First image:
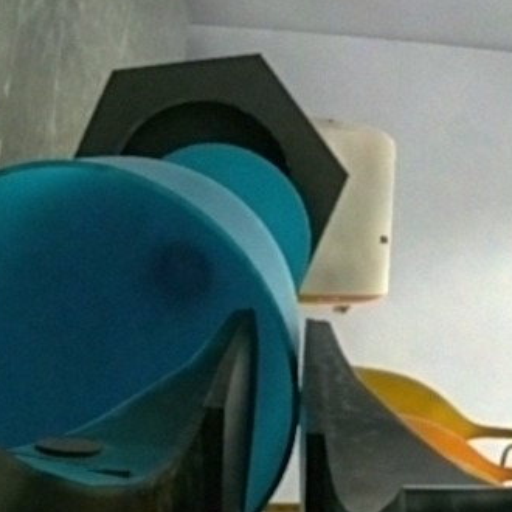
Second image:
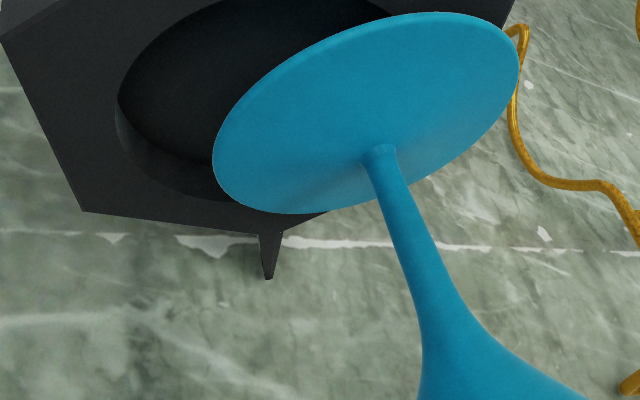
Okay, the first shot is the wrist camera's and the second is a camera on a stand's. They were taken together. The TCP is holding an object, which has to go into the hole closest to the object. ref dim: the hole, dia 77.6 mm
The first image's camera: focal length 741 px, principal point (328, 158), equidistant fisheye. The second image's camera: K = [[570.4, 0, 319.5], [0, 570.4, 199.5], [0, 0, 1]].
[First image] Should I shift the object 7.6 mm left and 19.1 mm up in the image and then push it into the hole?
Not yet. Swing the object's back end 4.8 degrees right and 5.5 degrees up in the image, pivoting on its leading end. Then make that move, and guide it straight in.
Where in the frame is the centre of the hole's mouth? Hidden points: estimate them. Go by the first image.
(197, 191)
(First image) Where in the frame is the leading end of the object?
(214, 239)
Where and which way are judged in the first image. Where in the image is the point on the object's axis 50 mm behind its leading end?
(189, 264)
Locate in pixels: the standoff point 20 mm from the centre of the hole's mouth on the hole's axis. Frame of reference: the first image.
(192, 191)
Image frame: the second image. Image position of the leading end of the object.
(366, 128)
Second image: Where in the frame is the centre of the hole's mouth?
(276, 117)
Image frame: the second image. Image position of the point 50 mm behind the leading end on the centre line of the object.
(446, 324)
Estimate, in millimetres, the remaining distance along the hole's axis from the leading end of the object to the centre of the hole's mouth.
11.3 mm
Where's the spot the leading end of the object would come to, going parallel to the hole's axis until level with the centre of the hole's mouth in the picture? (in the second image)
(354, 95)
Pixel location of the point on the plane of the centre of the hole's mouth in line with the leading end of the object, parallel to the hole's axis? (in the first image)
(216, 238)
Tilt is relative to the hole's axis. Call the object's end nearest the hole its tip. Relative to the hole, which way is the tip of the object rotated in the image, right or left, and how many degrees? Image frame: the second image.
Left, 3.3 degrees
